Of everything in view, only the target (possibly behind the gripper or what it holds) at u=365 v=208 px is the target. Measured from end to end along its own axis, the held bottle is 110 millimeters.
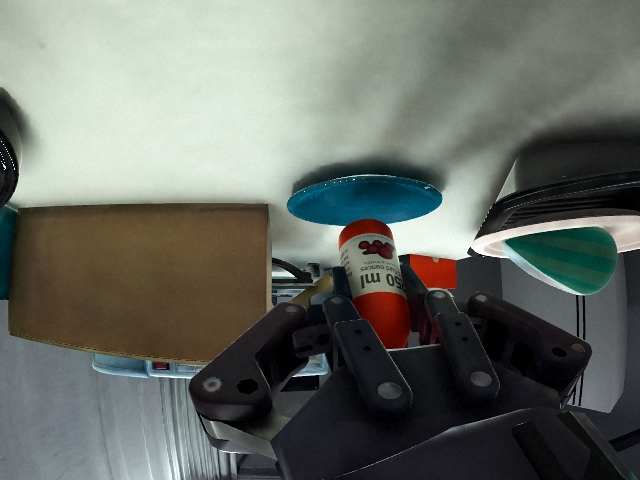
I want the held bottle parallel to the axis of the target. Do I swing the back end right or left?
left
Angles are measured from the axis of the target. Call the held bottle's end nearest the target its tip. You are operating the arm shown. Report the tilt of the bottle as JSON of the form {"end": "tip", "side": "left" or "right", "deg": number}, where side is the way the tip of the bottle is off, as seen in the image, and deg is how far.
{"end": "tip", "side": "left", "deg": 5}
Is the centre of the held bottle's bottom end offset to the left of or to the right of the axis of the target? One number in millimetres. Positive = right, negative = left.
-0.9
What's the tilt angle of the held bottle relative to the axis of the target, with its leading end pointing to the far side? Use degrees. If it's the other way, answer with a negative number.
+32
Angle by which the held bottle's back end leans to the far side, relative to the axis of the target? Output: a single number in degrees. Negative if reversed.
-32
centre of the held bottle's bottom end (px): (365, 235)
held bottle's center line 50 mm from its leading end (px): (375, 305)
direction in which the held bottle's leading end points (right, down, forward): [-0.01, -0.73, 0.69]
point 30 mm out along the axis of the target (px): (367, 255)
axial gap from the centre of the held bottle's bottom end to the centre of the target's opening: 17.5 mm
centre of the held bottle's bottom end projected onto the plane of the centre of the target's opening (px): (363, 208)
